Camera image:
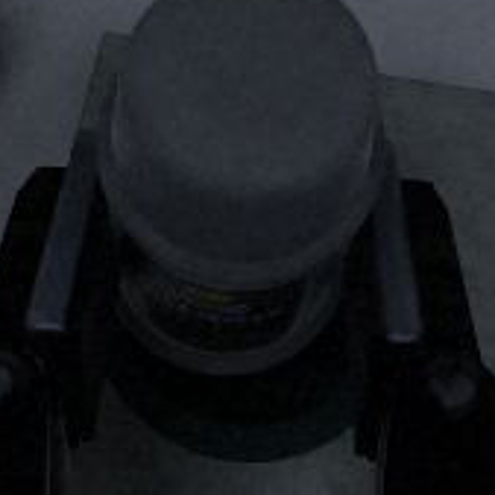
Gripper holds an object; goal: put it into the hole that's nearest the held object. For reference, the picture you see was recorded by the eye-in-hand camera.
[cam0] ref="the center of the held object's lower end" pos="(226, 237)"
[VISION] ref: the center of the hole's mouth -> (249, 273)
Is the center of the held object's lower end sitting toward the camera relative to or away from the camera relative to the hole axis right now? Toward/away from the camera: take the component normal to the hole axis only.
away

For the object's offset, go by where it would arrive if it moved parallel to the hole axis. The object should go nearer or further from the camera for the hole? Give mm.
Nearer, 3.8 mm.

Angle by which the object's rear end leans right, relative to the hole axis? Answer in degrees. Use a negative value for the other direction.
0

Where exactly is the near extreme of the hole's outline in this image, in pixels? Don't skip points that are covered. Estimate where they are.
(224, 423)

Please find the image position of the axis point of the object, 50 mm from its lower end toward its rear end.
(242, 128)

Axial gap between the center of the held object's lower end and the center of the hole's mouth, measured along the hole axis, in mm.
Unclear from nearly end-on: roughly 0 to 18 mm. A look from the side would help.

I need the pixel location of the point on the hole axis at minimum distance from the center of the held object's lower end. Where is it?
(251, 265)

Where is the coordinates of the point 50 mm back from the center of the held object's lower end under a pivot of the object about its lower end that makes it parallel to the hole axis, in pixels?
(240, 123)

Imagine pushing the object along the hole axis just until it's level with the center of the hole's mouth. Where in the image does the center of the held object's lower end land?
(224, 246)
